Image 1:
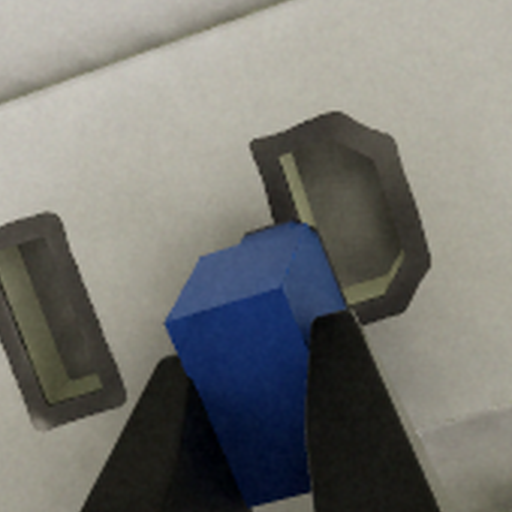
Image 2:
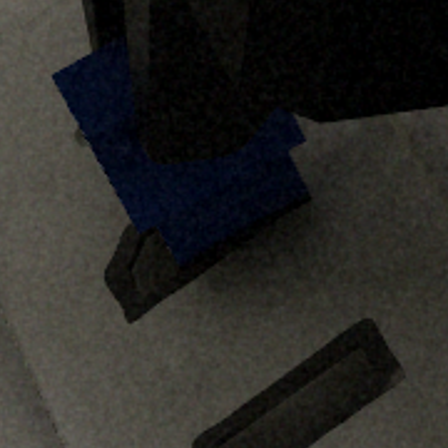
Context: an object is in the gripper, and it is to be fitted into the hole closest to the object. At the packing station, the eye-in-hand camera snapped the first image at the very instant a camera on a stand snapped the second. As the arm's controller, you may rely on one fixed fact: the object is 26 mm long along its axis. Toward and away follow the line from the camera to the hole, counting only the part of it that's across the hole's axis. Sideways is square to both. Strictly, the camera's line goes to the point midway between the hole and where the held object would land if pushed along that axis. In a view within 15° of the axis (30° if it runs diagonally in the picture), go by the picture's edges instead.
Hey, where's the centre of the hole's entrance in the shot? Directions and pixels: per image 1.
(346, 222)
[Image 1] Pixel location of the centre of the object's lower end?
(304, 289)
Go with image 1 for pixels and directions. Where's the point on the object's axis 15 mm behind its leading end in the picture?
(283, 349)
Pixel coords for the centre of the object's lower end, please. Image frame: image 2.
(234, 214)
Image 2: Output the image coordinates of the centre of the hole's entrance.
(195, 227)
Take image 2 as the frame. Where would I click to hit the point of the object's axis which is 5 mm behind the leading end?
(219, 185)
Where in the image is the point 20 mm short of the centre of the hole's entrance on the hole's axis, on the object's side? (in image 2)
(102, 117)
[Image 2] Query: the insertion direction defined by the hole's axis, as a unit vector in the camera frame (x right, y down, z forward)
[0.54, 0.63, 0.56]
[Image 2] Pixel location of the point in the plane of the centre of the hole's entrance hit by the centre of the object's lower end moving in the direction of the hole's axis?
(248, 231)
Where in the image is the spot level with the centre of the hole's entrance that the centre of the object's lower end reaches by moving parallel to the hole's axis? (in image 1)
(307, 283)
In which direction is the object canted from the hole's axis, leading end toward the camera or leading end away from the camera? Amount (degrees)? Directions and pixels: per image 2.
8° away
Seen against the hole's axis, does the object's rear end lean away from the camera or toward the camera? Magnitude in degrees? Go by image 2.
8° toward
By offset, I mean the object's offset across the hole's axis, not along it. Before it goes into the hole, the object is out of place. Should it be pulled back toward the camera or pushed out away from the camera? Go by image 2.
Pushed out
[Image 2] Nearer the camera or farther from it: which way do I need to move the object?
Farther from it.
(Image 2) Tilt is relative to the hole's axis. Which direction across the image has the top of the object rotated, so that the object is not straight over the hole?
Right
